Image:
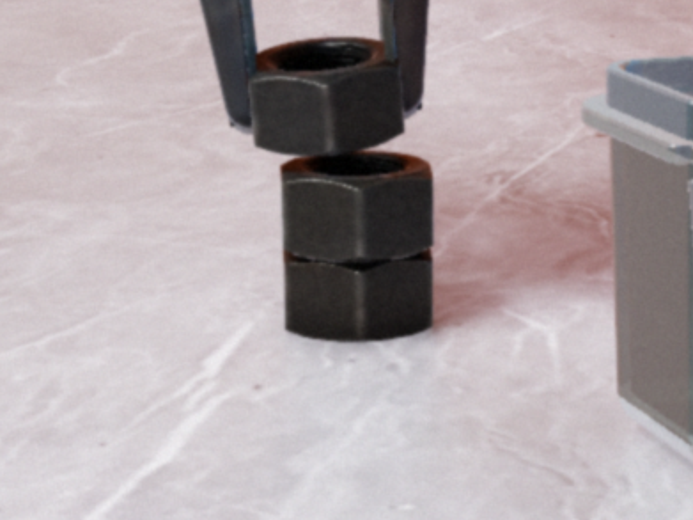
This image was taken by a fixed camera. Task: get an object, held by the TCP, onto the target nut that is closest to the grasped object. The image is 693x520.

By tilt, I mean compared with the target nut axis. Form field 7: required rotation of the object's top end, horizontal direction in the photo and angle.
Right, 4.1°
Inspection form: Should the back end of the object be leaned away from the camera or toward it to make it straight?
The back end should be leaned 5.6° away from the camera.
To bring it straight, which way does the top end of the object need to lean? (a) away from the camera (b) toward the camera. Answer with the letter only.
a
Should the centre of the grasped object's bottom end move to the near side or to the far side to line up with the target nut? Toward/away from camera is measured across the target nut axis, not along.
near side
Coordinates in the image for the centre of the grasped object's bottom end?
[328, 134]
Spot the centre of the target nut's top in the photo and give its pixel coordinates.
[355, 164]
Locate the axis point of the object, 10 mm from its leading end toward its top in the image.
[323, 73]
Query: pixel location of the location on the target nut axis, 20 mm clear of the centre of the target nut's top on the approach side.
[354, 38]
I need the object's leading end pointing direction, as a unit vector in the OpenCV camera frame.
[0.08, 0.96, 0.28]
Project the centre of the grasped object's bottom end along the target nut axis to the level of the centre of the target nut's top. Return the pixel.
[328, 160]
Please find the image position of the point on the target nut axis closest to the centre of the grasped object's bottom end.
[355, 138]
